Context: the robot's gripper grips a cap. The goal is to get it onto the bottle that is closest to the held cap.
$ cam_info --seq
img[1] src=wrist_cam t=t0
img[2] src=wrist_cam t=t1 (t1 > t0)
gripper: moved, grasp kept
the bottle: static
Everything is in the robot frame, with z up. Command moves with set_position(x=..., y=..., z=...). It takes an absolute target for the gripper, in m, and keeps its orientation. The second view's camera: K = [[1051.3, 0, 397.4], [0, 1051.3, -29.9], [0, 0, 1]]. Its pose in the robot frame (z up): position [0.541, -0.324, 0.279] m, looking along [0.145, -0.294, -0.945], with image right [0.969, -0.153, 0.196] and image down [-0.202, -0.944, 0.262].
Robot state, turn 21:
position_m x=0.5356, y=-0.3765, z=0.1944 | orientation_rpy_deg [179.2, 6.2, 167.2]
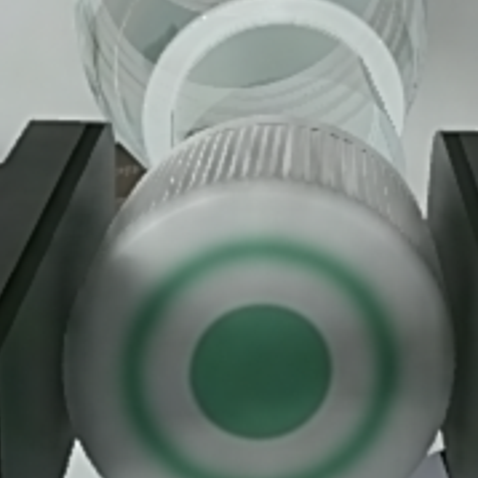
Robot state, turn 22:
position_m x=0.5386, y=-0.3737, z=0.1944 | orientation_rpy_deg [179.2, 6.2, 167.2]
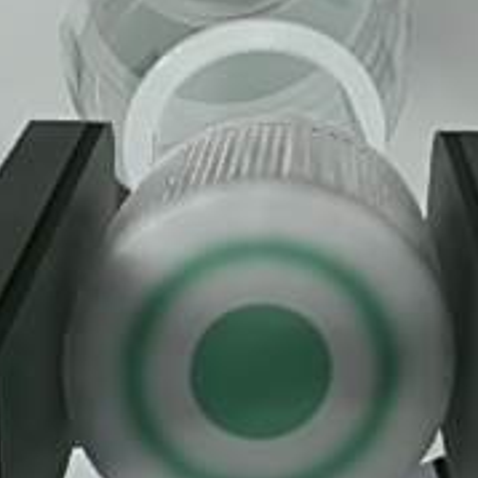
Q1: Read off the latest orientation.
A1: [179.2, 6.2, 167.2]
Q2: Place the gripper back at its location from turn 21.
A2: set_position(x=0.5356, y=-0.3765, z=0.1944)
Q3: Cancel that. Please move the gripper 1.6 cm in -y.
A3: set_position(x=0.5386, y=-0.3897, z=0.1944)
